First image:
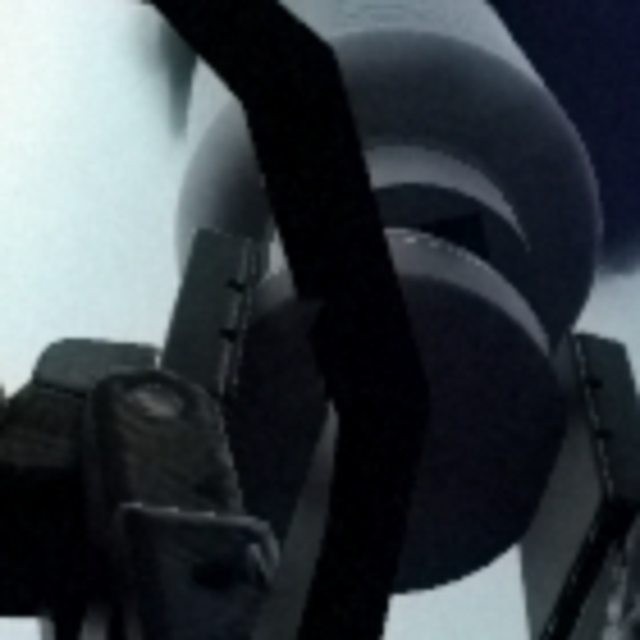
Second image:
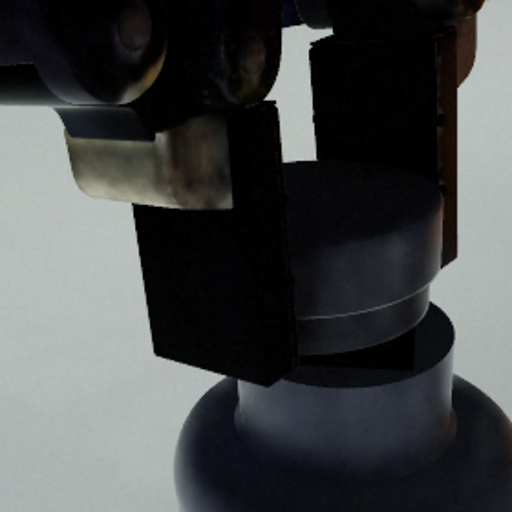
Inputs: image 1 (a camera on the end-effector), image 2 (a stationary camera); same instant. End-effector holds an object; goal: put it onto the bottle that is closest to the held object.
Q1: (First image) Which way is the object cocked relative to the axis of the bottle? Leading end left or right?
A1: right
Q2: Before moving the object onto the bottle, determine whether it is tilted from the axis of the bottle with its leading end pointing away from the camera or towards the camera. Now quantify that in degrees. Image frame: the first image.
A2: 0°
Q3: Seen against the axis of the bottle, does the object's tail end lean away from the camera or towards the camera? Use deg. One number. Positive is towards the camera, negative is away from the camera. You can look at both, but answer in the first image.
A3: 0
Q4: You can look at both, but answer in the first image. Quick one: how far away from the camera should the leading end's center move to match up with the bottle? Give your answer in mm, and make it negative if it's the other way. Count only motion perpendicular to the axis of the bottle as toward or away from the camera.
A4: -5.8
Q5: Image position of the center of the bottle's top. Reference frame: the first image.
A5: (407, 313)
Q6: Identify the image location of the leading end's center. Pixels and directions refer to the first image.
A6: (381, 375)
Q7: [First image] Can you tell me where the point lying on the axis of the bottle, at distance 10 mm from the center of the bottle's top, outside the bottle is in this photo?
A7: (416, 348)
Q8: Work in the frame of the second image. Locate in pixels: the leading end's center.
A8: (304, 299)
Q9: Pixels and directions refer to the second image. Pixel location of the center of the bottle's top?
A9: (340, 329)
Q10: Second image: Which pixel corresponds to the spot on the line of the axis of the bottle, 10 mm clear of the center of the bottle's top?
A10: (340, 271)
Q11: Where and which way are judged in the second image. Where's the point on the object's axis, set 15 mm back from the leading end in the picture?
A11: (301, 210)
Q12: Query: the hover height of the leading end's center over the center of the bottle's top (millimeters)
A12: 2.6 mm
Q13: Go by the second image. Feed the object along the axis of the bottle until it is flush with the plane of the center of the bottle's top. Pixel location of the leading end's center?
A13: (304, 314)
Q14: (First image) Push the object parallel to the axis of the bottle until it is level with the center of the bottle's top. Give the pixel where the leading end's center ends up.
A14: (380, 366)
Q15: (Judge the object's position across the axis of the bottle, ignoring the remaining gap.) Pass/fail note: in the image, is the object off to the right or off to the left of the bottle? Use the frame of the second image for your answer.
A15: Off to the left
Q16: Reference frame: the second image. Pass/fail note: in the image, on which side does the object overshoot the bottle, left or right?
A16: Left
